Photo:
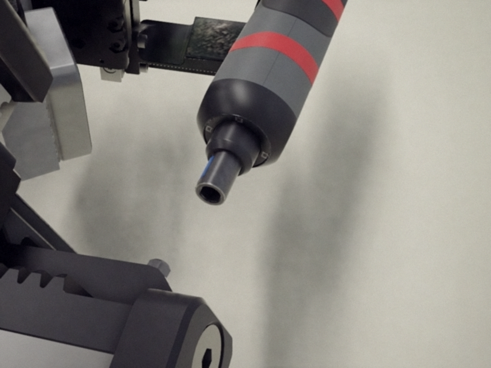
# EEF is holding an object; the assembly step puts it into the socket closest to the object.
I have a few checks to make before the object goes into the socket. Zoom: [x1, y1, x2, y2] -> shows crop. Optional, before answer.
[120, 130, 290, 300]
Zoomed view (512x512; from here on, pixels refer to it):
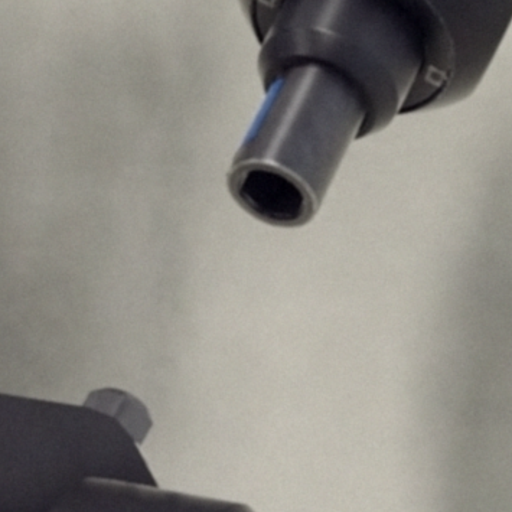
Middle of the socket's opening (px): [271, 195]
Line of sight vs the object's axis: 58°
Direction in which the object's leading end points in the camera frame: [0.34, -0.67, 0.67]
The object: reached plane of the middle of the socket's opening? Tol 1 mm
No
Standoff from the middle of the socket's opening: 32 mm
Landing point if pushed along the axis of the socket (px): [255, 153]
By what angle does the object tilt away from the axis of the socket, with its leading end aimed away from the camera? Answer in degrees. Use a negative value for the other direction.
3
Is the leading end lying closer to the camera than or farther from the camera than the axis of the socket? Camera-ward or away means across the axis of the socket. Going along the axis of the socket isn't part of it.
Closer
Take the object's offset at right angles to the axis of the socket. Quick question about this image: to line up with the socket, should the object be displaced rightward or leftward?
It should be displaced rightward.
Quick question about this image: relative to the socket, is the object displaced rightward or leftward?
It's displaced leftward.
